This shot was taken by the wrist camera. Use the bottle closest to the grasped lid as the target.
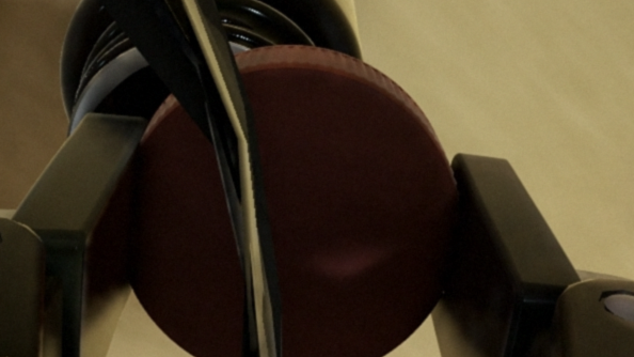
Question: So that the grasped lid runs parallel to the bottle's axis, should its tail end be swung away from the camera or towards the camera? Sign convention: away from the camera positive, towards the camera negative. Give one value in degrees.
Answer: 11
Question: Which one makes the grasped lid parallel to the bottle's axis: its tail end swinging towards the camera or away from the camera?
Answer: away
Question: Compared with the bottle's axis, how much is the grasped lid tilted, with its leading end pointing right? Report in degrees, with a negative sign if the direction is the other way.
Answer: 1
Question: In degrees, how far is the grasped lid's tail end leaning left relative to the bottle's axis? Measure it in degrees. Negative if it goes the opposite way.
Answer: 1
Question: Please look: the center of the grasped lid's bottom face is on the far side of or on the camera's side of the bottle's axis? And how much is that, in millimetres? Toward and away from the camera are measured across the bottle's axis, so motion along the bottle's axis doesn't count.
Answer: 0.7 mm to the far side
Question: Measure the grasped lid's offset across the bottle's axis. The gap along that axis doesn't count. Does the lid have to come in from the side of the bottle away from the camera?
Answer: Yes
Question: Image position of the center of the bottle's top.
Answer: (199, 161)
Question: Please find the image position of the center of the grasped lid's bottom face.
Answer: (291, 202)
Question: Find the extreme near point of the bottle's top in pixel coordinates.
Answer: (209, 38)
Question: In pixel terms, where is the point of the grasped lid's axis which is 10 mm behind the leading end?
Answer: (290, 232)
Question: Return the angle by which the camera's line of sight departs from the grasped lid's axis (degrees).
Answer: 21
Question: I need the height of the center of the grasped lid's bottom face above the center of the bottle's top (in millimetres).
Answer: 6.5
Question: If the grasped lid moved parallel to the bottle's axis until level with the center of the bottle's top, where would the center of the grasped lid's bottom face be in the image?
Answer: (291, 177)
